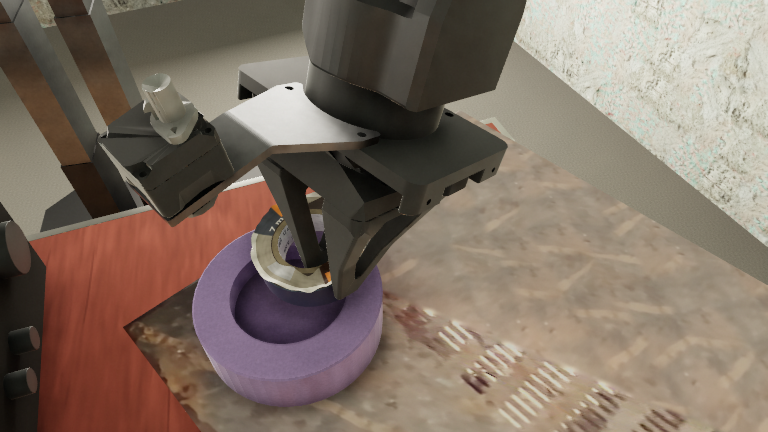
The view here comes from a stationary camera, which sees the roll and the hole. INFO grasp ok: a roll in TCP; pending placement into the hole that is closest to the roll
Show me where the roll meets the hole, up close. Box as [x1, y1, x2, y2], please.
[230, 90, 550, 410]
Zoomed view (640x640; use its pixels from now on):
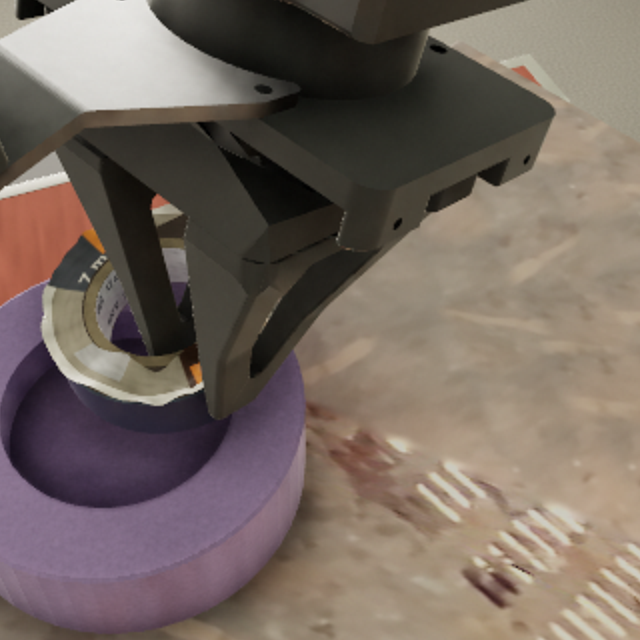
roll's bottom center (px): [171, 333]
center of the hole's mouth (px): [117, 402]
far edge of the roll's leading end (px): [152, 248]
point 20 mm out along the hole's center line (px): [107, 358]
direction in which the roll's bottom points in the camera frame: [0.07, 0.57, 0.82]
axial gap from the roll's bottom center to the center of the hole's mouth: 5.9 mm
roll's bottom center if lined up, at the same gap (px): [114, 389]
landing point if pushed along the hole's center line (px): [173, 346]
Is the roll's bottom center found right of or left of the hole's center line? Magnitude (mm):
17.9 mm right
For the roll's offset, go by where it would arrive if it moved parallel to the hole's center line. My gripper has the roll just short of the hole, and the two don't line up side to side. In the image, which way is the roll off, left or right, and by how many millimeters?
Right, 17.9 mm
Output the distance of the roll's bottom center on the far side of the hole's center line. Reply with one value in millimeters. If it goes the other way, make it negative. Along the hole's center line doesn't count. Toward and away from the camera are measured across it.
14.7
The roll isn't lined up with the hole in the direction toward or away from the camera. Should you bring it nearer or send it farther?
Nearer
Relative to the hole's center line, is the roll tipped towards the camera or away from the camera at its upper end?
towards
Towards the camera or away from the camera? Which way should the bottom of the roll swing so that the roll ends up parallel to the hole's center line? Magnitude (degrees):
5° towards
